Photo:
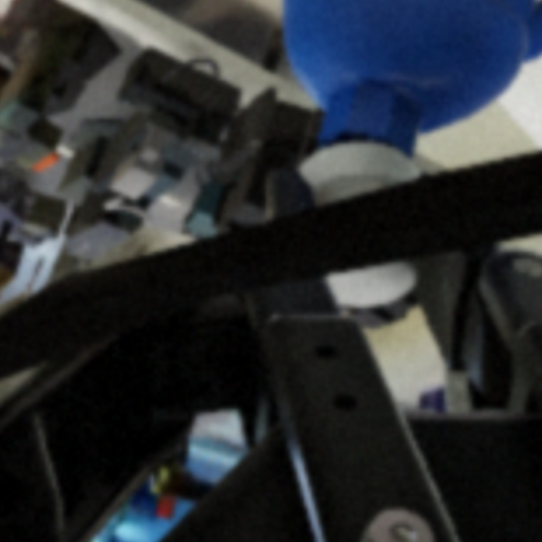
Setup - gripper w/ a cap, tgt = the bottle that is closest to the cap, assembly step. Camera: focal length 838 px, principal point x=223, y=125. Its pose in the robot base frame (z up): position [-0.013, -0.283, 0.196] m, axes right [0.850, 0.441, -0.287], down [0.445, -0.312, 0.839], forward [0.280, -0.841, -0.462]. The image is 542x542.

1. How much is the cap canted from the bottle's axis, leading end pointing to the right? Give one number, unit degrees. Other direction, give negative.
-15
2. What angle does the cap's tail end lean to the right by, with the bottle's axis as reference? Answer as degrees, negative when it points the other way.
15
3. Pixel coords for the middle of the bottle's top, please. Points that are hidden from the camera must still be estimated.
x=364, y=157
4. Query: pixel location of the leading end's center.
x=356, y=180
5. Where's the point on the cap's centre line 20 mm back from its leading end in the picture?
x=364, y=266
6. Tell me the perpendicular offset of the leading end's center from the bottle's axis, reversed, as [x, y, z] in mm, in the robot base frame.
[-0.8, 2.2, 0.0]
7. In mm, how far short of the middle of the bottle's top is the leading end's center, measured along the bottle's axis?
4 mm
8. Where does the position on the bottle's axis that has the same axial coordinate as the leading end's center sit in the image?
x=359, y=175
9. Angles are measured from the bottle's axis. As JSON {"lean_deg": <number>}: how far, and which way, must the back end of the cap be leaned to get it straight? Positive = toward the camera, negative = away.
{"lean_deg": -12}
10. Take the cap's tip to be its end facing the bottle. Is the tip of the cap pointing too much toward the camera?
No
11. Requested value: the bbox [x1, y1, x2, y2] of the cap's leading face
[294, 140, 419, 216]
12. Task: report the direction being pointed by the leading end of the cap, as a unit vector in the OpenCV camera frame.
[0.03, -0.75, 0.66]
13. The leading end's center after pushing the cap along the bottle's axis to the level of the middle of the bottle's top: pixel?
x=361, y=162
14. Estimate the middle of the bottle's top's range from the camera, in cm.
17.1 cm
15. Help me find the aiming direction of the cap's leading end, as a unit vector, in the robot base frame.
[-0.13, -0.31, -0.94]
